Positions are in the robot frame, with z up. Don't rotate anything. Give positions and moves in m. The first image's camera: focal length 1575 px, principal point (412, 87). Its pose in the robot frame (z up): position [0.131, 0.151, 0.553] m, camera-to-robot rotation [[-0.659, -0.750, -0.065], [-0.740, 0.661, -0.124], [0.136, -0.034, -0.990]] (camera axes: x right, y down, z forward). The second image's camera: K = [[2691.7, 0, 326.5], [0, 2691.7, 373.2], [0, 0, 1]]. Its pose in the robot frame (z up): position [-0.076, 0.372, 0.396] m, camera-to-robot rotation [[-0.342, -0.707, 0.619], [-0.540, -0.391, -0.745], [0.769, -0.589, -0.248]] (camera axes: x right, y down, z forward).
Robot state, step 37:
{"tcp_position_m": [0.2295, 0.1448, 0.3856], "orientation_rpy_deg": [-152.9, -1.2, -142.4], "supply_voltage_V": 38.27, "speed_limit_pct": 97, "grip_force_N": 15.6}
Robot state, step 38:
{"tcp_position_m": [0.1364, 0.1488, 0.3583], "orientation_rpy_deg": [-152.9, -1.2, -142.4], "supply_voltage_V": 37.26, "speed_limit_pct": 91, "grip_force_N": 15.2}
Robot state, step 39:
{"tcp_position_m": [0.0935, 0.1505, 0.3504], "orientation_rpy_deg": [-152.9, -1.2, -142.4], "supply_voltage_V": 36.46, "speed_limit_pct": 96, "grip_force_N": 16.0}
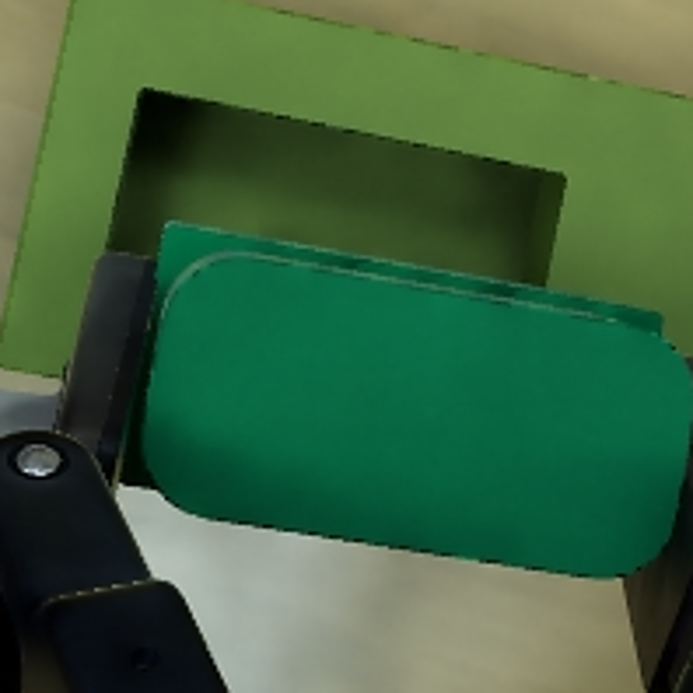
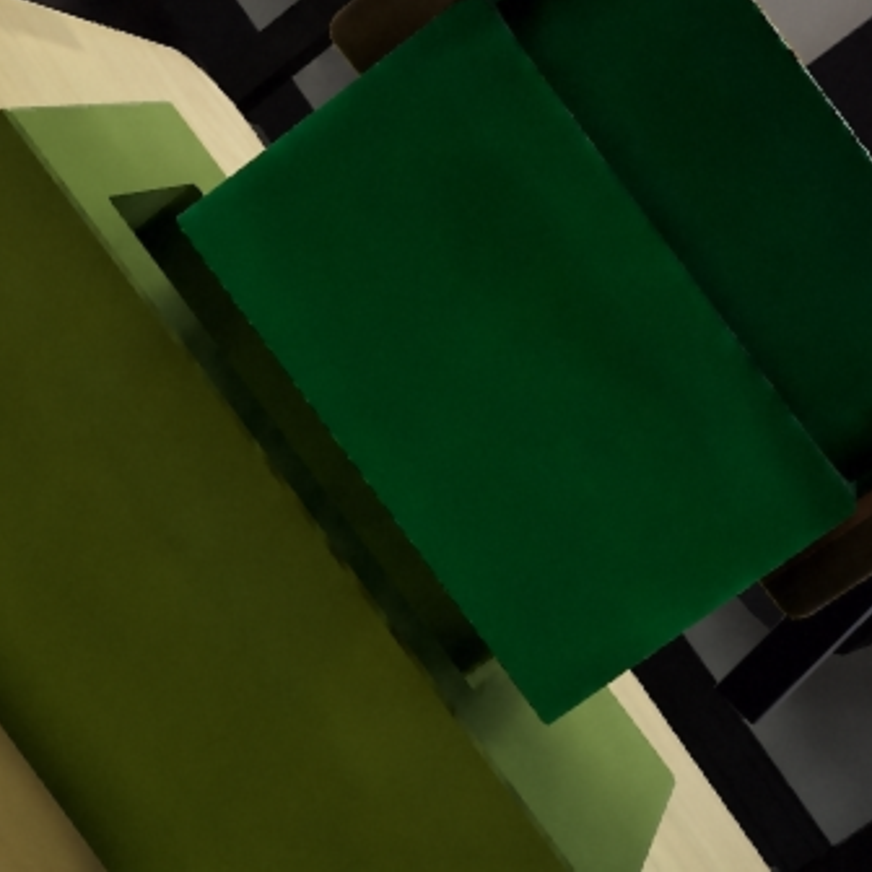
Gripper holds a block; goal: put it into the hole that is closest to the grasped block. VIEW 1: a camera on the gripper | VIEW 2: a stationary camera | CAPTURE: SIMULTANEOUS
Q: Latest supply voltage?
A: 36.46 V

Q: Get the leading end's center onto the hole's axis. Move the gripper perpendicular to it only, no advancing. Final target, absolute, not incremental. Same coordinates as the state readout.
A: [0.1084, 0.1415, 0.3504]
